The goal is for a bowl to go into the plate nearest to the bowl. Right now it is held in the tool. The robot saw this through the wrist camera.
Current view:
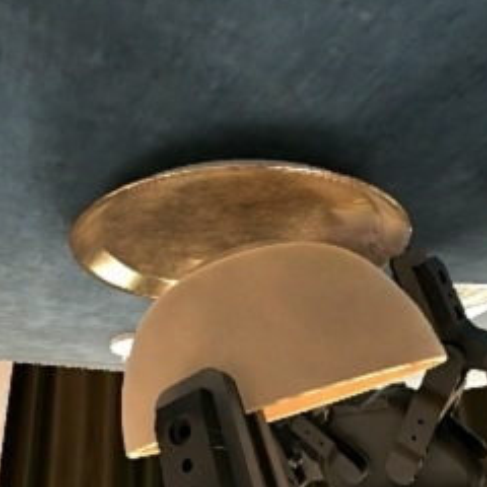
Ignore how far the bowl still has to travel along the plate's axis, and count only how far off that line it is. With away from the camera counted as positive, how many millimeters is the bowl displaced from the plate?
-9.2 mm
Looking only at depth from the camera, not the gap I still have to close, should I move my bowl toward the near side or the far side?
Toward the far side.
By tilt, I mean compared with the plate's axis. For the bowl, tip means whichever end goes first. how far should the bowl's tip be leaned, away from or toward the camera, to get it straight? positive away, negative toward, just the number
+2°
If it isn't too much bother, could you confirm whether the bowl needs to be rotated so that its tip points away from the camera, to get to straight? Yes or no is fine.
Yes
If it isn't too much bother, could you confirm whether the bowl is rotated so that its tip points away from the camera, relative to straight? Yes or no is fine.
No
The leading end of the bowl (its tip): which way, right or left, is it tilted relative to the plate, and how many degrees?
Left, 15°
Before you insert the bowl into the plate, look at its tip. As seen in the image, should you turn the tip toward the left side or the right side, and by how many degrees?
The right side, 15 degrees
